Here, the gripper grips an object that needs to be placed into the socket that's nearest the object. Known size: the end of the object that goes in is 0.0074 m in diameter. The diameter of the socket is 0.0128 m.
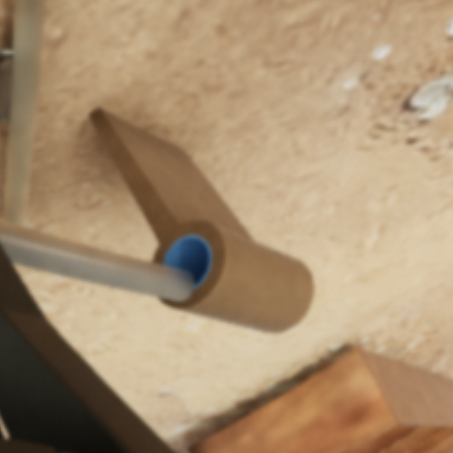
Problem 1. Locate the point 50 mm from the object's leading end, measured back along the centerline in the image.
[21, 245]

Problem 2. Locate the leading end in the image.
[184, 286]

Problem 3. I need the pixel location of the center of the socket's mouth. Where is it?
[186, 263]

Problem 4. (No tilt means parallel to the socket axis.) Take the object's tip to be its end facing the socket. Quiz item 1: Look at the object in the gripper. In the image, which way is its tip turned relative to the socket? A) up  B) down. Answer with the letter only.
A

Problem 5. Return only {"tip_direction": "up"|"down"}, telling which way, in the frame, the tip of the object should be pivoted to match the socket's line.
{"tip_direction": "down"}

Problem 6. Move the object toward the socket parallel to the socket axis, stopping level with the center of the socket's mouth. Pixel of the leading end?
[186, 286]

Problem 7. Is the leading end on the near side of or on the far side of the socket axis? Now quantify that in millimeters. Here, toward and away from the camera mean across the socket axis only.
near side, 2.4 mm

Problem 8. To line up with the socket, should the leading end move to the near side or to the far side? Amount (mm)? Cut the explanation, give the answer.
far side, 2.4 mm

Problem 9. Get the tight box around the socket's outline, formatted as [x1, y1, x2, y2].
[164, 237, 209, 290]

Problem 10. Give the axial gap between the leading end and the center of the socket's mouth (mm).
0.6 mm

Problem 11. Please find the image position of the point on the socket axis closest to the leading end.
[185, 263]

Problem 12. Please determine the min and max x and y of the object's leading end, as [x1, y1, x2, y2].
[171, 271, 197, 301]
